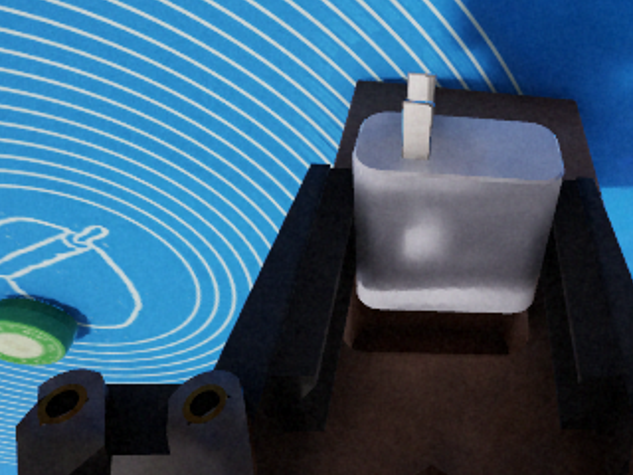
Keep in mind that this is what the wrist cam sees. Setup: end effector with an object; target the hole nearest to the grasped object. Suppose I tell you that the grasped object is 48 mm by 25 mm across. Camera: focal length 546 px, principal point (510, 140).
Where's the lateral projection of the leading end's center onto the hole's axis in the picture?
(438, 304)
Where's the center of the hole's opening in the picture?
(438, 308)
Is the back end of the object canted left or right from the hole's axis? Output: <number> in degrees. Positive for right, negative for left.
-1
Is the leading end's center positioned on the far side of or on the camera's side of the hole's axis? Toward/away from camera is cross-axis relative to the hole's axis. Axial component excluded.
far side
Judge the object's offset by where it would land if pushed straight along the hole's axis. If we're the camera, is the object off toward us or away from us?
away from us
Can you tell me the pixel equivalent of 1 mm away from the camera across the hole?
3.2
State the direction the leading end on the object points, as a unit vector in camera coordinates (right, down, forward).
[-0.13, 0.82, 0.56]
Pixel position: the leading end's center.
(447, 274)
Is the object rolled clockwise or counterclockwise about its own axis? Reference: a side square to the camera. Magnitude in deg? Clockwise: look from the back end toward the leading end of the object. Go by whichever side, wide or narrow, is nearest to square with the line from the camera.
counterclockwise, 3°
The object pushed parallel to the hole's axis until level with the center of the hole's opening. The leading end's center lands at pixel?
(447, 278)
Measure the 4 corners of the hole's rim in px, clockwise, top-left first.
(352, 266), (523, 273), (531, 355), (336, 351)
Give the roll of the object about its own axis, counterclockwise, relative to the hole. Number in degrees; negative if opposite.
0
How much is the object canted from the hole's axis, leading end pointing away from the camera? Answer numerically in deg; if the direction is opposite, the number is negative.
-4
